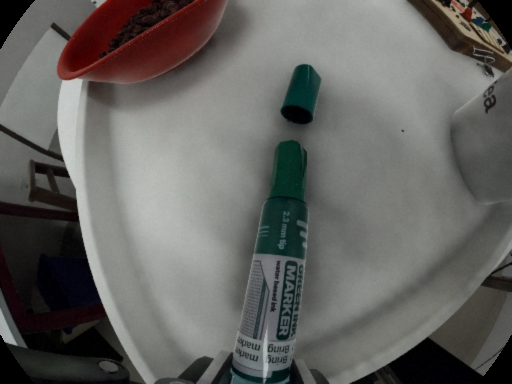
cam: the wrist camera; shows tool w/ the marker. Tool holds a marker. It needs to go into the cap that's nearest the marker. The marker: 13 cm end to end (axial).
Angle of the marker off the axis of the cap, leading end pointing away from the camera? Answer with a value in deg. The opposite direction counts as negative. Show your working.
If it were straight, the marker would be seen about 69° from end-on
It's seen about 54° from end-on
Its tail end leans 69 - 54 = 15° nearer to the camera, so its leading end points further from the camera
Answer: 15
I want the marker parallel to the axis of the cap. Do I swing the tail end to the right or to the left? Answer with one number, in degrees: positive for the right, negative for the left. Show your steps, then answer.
Leading end at (291, 150)
50 mm back along its center line: (279, 255)
If it were straight, that would be at (260, 250)
The difference has a component of 18.4 px to the right
At about 2.34 px/mm, that's 18.4 / 2.34 = 7.9 mm
Its tail end leans asin(7.9 / 50) = 9° that way, so its leading end points to the left
Answer: -9
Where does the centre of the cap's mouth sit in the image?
(296, 115)
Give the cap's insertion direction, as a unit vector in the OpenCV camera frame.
[0.31, -0.94, 0.12]
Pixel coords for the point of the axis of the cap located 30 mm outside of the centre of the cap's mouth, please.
(280, 167)
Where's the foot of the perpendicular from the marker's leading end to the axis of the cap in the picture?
(286, 148)
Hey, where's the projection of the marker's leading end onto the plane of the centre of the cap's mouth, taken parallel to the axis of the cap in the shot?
(301, 116)
